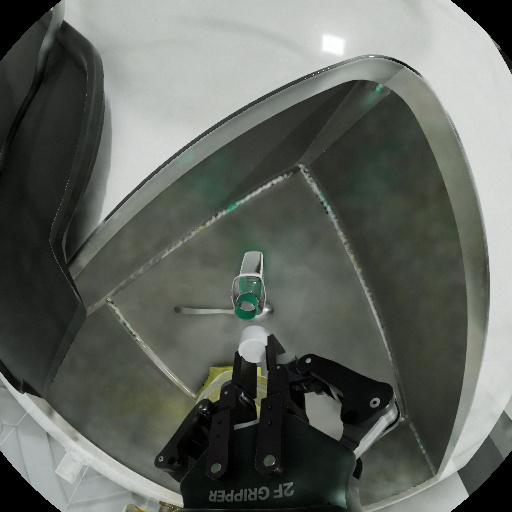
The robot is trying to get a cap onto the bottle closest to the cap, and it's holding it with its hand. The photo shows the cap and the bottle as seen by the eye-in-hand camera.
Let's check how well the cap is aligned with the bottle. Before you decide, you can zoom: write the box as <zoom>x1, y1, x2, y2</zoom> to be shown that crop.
<zoom>210, 280, 310, 380</zoom>
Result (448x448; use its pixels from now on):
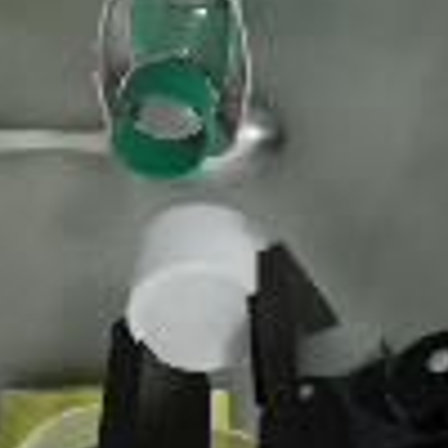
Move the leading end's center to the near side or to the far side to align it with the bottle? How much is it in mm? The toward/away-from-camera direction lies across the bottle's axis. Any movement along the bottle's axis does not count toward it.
7 mm to the near side
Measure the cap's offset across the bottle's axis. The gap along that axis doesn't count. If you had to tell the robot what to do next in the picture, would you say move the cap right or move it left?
I'd say move it left.
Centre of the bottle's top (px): (160, 137)
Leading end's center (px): (203, 258)
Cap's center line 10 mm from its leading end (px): (200, 291)
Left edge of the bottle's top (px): (110, 130)
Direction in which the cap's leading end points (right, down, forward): [0.05, -0.25, 0.97]
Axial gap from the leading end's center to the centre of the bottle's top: 29 mm
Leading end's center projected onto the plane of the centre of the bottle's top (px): (211, 173)
